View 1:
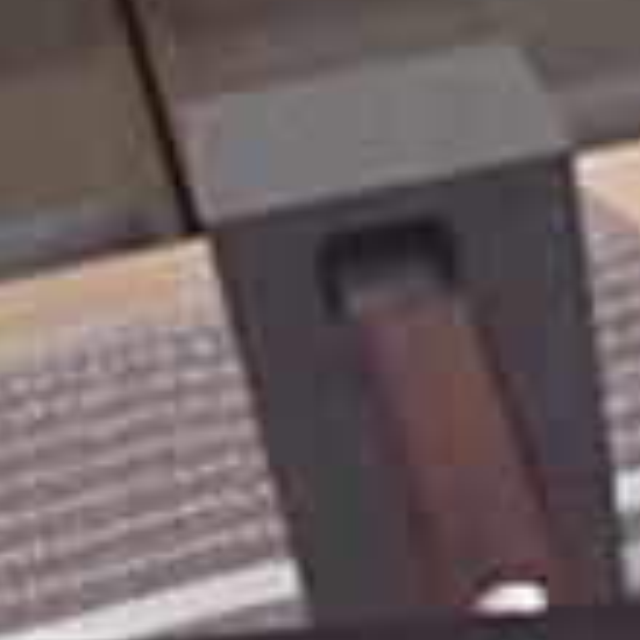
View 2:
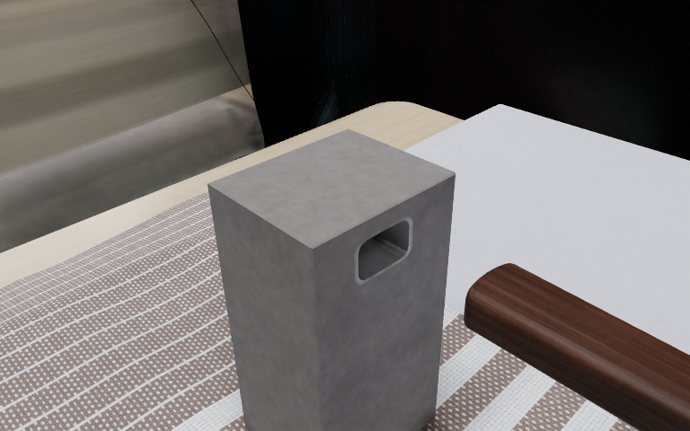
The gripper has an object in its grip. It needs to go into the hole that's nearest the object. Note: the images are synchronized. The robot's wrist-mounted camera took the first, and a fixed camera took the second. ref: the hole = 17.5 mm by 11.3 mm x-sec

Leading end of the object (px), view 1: (416, 339)
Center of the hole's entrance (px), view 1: (390, 266)
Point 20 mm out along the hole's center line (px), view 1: (415, 336)
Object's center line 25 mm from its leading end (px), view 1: (452, 448)
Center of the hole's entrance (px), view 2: (384, 249)
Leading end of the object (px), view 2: (481, 289)
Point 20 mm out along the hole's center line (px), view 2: (450, 286)
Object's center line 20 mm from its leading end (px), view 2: (568, 339)
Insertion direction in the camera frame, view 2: [-0.68, -0.37, 0.63]
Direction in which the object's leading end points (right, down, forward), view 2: [-0.67, -0.38, 0.63]
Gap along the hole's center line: 28.3 mm
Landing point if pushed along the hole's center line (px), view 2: (383, 236)
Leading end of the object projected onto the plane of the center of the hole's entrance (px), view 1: (380, 238)
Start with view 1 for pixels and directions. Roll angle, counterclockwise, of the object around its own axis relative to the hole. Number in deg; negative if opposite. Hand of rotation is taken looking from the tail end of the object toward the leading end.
0.6
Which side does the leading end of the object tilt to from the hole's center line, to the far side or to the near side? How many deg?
0.5° to the near side
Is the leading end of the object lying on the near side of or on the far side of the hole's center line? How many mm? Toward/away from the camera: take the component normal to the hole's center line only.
4.1 mm to the near side
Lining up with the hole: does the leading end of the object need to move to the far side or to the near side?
Far side
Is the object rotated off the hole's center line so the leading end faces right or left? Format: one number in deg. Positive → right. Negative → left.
0.6
